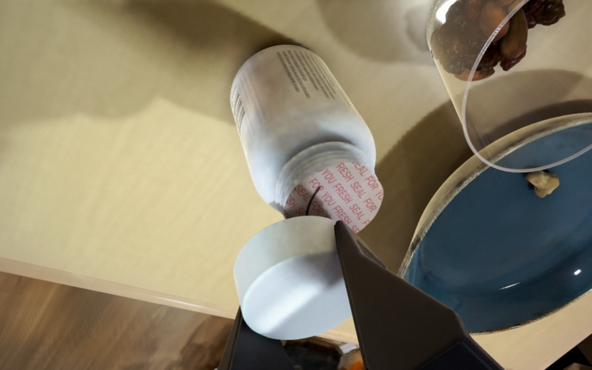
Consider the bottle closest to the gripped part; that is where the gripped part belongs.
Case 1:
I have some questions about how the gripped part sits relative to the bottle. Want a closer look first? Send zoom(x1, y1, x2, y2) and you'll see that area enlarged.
zoom(110, 70, 400, 360)
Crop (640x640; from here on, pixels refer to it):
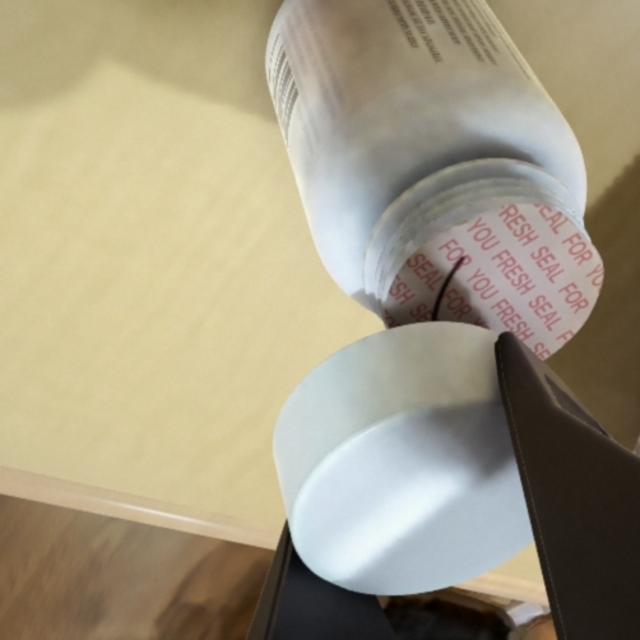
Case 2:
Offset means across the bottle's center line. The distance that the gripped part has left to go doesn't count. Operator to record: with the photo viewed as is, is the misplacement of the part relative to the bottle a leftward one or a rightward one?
Leftward
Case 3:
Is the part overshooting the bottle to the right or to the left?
left
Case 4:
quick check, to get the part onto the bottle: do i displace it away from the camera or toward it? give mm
toward the camera, 10.2 mm
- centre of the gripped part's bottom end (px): (408, 424)
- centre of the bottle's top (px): (498, 302)
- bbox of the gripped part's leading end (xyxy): [272, 320, 539, 514]
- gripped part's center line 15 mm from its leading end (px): (433, 496)
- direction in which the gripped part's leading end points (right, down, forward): [-0.25, -0.61, 0.76]
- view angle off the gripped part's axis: 49°
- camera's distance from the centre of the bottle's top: 17.7 cm
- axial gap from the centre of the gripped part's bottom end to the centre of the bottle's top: 8.1 mm
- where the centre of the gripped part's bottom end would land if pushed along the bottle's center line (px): (397, 389)
